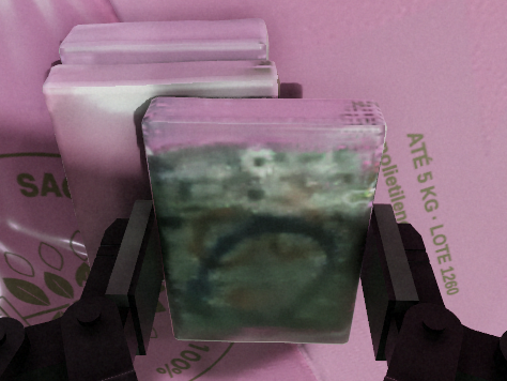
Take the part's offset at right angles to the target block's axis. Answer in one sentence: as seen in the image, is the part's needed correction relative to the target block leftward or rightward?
Its needed correction is leftward.
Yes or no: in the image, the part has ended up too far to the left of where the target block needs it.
No
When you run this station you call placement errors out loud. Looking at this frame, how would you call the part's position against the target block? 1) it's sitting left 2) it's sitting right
2
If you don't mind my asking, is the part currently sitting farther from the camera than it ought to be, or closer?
farther
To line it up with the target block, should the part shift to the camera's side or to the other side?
the camera's side
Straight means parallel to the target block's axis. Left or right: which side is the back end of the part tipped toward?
Left
